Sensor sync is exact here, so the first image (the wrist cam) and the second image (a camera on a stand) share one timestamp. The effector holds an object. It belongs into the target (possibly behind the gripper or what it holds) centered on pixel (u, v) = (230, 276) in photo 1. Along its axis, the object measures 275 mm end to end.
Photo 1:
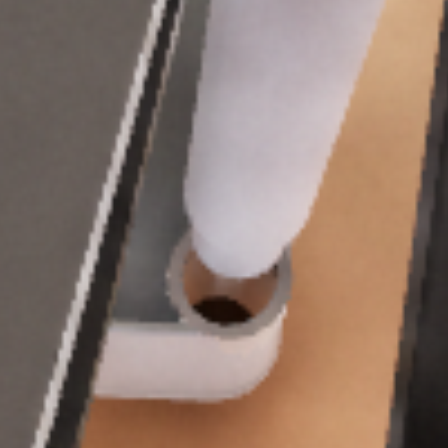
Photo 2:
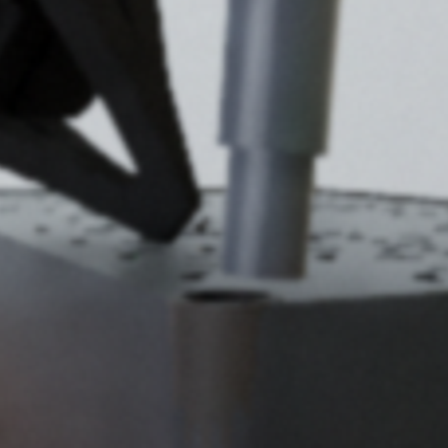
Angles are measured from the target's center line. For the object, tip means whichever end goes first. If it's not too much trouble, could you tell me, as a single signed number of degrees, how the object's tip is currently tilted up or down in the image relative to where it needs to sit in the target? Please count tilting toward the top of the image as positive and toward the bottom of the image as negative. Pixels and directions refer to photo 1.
-5°
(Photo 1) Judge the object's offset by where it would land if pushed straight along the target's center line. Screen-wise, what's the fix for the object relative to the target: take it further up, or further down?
Take it further down on the screen.
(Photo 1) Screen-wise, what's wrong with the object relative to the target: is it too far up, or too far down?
It's too far up on the screen.
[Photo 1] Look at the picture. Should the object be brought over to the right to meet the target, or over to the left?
left
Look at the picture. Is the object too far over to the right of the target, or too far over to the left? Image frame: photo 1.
right
